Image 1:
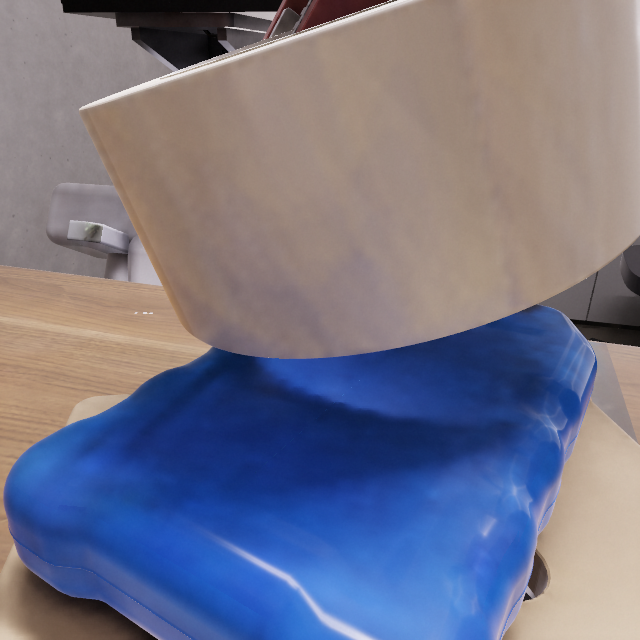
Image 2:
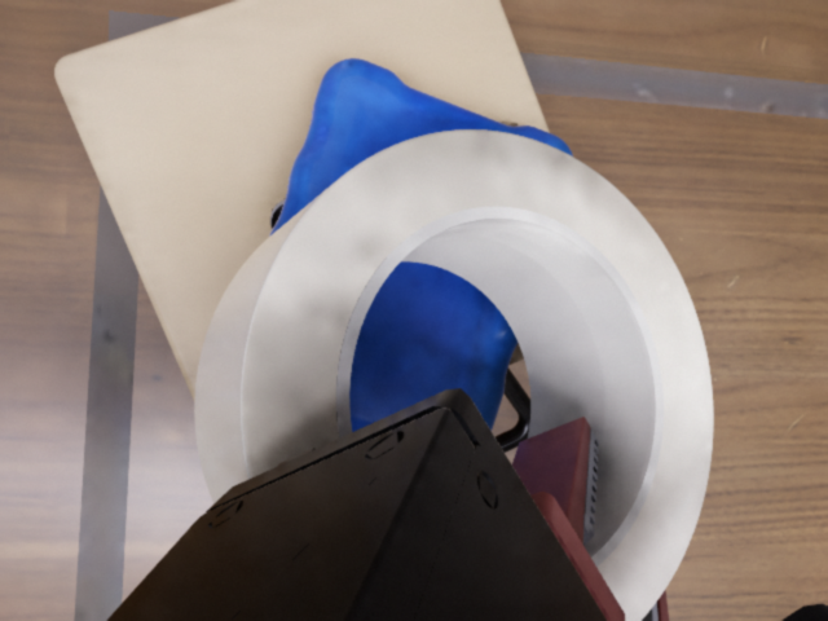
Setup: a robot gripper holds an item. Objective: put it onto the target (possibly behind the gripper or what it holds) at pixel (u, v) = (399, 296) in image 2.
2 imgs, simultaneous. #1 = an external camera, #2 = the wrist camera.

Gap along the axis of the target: 26.6 mm
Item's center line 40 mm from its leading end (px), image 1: (355, 57)
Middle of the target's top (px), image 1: (371, 367)
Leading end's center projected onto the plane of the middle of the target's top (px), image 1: (389, 317)
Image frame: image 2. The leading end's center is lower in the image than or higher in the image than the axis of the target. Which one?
Lower
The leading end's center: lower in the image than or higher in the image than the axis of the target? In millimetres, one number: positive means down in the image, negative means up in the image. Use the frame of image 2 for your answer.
29.4
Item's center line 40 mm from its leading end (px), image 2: (493, 402)
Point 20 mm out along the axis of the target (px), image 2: (411, 296)
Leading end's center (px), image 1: (396, 222)
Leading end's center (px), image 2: (413, 403)
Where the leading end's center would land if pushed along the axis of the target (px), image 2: (398, 391)
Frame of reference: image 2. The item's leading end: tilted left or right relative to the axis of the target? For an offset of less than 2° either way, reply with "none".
Left
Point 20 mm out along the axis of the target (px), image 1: (376, 286)
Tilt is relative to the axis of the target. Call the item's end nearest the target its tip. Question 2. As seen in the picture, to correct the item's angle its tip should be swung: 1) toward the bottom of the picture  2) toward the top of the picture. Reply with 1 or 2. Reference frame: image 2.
2
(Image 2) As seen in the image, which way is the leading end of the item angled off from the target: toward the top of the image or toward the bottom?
bottom
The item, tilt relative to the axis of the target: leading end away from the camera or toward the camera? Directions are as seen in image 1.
Away
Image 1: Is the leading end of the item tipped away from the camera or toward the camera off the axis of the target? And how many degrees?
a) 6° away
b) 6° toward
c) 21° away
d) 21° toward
a
